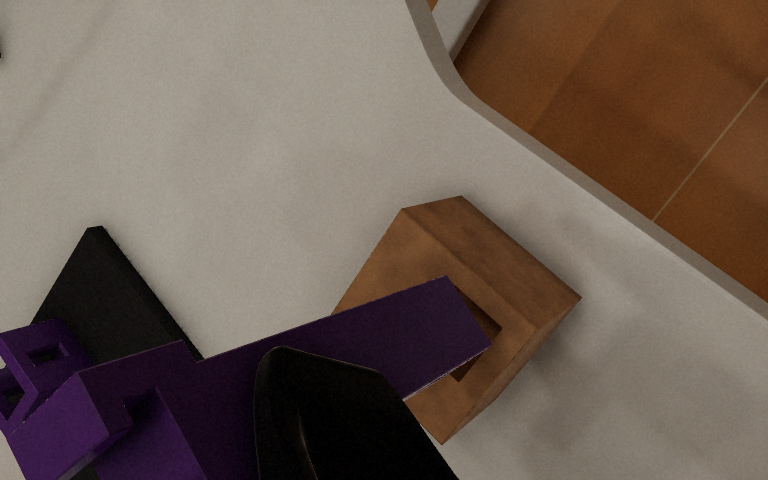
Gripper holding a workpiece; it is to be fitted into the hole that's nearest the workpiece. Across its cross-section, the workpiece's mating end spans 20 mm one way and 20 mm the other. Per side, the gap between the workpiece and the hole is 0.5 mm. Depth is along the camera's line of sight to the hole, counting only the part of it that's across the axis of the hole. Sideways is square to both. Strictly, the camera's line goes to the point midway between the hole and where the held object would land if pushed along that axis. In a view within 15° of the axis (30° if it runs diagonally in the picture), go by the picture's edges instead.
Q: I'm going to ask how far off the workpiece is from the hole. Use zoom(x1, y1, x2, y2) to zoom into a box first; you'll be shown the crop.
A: zoom(370, 150, 640, 420)
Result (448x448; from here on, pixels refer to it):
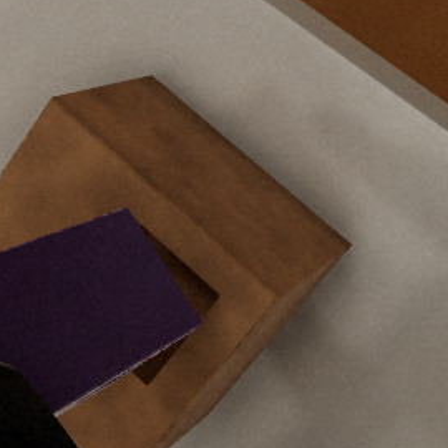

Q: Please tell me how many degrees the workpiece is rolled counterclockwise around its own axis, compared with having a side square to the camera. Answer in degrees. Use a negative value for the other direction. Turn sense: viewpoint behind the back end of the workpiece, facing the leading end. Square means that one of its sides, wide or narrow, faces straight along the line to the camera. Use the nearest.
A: 8

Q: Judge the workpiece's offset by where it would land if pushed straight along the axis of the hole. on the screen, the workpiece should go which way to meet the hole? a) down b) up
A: a

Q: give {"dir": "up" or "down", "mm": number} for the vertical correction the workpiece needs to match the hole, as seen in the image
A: {"dir": "down", "mm": 1.3}

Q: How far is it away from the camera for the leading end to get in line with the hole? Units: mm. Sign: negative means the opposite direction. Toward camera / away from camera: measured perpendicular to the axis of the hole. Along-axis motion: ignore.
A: 7.3

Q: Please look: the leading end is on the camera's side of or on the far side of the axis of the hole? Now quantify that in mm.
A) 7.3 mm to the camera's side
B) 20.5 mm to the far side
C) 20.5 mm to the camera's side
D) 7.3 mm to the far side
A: A

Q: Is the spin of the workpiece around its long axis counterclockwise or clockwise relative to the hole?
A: Clockwise

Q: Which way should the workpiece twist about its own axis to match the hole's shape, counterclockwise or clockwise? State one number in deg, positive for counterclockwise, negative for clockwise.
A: 16

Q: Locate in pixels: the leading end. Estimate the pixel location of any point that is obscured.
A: [120, 296]

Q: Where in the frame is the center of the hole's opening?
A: [135, 297]

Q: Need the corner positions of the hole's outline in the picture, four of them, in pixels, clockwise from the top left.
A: [122, 207], [220, 295], [147, 386], [55, 299]

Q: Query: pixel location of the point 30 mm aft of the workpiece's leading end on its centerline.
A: [16, 346]

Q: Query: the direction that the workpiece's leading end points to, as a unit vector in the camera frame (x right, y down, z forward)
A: [0.51, -0.11, 0.85]

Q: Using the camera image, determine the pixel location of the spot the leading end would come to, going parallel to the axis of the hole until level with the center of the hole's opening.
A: [166, 271]

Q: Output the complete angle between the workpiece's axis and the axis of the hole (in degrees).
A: 2°
